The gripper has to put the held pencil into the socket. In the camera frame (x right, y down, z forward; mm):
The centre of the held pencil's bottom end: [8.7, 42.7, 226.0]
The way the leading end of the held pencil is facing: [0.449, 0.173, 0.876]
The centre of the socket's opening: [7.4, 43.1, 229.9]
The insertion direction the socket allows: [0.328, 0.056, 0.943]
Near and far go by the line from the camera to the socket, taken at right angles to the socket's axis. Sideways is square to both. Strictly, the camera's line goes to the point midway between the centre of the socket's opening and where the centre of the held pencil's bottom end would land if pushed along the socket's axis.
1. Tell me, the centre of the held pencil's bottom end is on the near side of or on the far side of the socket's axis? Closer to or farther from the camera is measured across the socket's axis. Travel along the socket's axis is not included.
Near side
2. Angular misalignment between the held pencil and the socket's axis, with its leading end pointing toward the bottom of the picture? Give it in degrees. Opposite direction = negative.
9.4
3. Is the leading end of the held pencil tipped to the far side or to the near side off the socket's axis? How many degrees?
4.4 degrees to the near side
